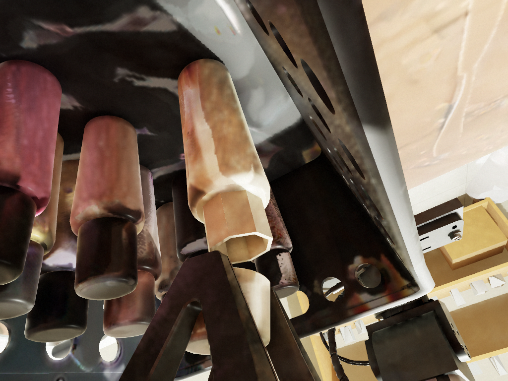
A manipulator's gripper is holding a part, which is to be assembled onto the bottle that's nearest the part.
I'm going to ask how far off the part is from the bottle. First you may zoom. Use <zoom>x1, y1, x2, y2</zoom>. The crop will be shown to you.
<zoom>140, 160, 310, 330</zoom>
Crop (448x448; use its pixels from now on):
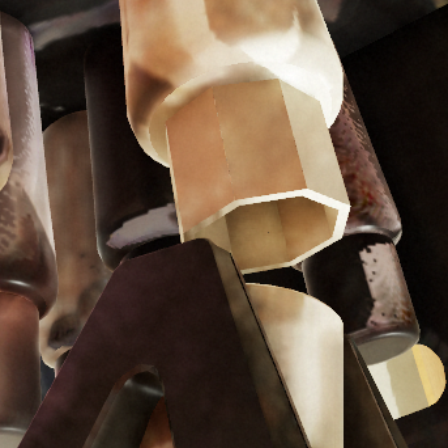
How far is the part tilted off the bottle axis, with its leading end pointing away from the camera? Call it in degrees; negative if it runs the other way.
3
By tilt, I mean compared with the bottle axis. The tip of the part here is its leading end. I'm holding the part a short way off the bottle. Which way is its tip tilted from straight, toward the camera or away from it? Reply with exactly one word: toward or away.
away
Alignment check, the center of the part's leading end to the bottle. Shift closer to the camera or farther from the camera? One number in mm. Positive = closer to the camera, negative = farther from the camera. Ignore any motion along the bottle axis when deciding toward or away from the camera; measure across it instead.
6
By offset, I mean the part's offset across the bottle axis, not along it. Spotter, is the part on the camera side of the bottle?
No
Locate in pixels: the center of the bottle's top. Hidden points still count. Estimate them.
[266, 235]
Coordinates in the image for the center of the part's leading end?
[235, 322]
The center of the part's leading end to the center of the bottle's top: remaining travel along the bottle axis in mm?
8 mm
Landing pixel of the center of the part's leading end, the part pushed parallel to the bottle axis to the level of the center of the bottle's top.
[224, 265]
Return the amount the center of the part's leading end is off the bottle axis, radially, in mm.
9 mm
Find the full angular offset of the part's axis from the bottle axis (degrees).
13°
